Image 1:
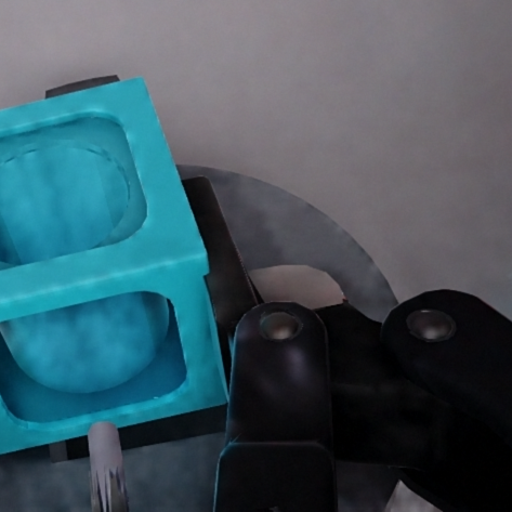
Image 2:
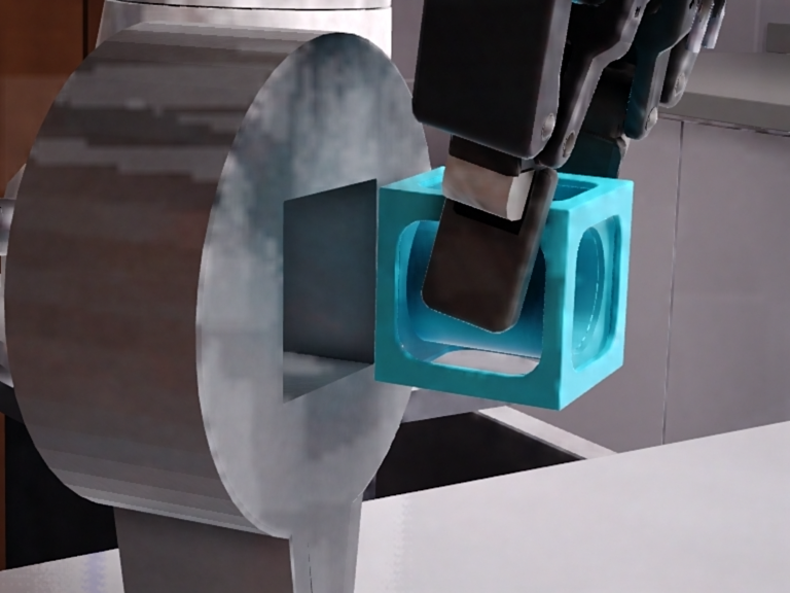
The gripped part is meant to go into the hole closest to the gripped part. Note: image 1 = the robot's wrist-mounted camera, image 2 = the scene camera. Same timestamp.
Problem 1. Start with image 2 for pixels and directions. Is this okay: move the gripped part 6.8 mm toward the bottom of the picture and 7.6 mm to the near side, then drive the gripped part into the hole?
Yes. It's already straight, so go ahead.
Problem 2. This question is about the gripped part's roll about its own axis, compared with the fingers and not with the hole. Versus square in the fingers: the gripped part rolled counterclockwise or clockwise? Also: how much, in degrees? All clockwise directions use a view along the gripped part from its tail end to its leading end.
Counterclockwise, 2°
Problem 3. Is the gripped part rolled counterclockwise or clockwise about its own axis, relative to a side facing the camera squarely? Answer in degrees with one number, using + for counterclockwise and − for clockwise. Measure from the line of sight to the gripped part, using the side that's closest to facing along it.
15
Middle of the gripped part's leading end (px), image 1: [91, 333]
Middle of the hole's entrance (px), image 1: [139, 348]
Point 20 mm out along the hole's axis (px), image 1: [128, 298]
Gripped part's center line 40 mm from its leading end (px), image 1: [46, 203]
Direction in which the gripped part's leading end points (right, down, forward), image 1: [0.18, 0.67, 0.71]
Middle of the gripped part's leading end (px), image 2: [416, 267]
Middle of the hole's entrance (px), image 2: [331, 287]
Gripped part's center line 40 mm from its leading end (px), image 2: [578, 289]
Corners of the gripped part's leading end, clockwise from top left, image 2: [377, 187], [456, 155], [450, 339], [373, 387]
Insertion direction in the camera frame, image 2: [-0.90, -0.11, 0.42]
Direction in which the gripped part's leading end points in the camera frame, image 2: [-0.91, -0.13, 0.40]
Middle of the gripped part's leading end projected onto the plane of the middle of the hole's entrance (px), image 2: [349, 260]
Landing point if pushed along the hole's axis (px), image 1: [104, 375]
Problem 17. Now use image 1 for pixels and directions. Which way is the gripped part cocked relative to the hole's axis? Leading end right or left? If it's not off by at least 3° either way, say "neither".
neither
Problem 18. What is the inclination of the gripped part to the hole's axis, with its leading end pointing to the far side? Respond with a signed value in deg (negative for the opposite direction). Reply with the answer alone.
-1
